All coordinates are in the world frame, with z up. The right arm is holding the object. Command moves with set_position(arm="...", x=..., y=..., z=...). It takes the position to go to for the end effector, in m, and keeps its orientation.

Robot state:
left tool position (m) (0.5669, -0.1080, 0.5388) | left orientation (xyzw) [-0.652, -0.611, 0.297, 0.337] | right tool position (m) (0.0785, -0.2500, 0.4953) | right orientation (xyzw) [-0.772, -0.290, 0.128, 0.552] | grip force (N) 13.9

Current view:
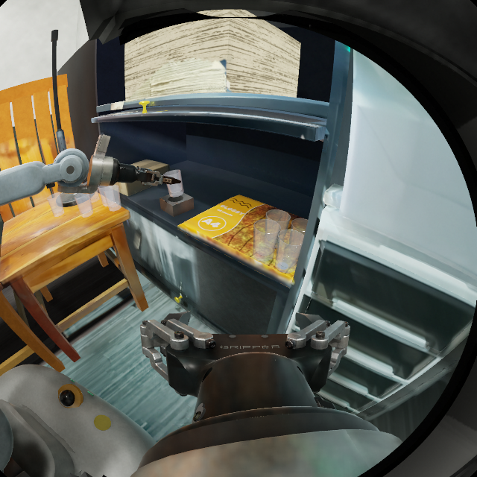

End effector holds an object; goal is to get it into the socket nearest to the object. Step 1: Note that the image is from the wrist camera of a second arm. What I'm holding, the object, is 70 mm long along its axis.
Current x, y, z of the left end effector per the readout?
(0.5669, -0.1080, 0.5388)
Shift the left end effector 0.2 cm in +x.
set_position(arm="left", x=0.5689, y=-0.1080, z=0.5388)
